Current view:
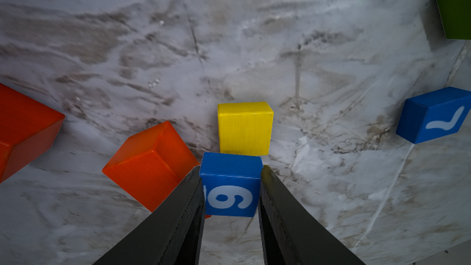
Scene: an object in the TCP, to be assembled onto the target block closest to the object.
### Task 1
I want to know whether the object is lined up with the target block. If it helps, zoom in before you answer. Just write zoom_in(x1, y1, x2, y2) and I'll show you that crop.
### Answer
zoom_in(120, 50, 300, 230)
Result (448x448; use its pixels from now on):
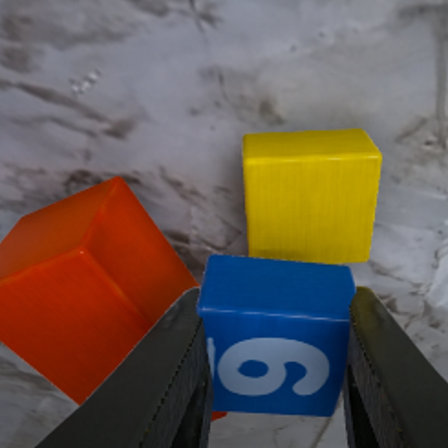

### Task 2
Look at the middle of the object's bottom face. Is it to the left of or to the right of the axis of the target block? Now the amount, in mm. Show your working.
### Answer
Leading end at (272, 308), target block at (312, 217)
Gap along the axis ≈ 11.9 mm
Pushed straight on, it lands at (269, 271)
Its miss has a component of 52.8 px to the left
Scale that way ≈ 4.42 px/mm
Offset = 52.8 / 4.42 = 11.9 mm
Answer: 11.9 mm left

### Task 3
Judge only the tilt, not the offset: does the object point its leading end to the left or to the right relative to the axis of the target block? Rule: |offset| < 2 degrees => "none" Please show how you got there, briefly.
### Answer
Leading end at (272, 308)
10 mm back along its center line: (272, 348)
If it were straight, that would be at (277, 347)
The difference has a component of 4.2 px to the left
At about 5.3 px/mm, that's 4.2 / 5.3 = 0.8 mm
Its back end leans asin(0.8 / 10) = 5° that way, so its leading end points to the right
Answer: Right

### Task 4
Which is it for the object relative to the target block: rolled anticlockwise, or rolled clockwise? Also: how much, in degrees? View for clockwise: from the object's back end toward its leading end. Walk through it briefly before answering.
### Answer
Across its leading end, its midline runs from (205, 303) to (338, 313)
Matched to the target block, that would run from (206, 310) to (339, 307)
So it's rolled about 8° clockwise
Answer: 8 degrees clockwise

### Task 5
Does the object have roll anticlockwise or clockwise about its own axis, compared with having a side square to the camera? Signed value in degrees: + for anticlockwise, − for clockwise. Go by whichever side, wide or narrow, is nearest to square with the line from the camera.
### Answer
-6

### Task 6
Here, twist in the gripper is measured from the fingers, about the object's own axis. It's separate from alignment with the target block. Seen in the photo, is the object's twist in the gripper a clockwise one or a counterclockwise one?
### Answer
It's a clockwise twist.

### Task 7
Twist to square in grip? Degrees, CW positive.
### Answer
-7°

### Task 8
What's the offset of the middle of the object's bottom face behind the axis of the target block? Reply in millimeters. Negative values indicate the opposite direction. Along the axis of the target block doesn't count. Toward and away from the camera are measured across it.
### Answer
12.7

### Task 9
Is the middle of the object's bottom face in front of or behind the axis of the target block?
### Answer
Behind
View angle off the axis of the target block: 35 degrees
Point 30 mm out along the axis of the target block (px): (343, 322)
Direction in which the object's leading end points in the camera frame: [-0.03, -0.52, 0.85]
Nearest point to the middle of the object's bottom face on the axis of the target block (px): (322, 251)
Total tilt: 5 degrees
